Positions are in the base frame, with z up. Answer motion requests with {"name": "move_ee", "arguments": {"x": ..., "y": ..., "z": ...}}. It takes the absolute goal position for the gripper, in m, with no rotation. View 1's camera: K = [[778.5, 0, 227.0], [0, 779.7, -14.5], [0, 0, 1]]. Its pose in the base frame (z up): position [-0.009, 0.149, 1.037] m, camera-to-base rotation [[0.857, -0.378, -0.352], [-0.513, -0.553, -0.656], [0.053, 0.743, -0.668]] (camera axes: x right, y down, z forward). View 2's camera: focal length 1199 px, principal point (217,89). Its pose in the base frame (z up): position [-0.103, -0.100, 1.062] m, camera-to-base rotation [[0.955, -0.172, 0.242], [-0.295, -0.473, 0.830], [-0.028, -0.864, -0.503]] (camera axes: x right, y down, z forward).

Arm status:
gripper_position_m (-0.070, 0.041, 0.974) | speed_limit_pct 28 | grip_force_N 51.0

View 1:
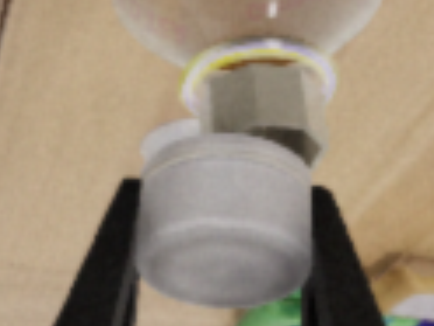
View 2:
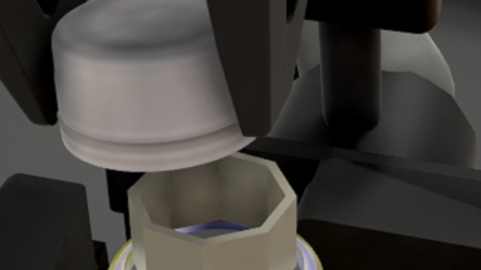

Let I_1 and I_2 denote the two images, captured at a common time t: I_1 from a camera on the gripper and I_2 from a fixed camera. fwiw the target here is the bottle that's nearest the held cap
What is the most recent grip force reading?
51.0 N
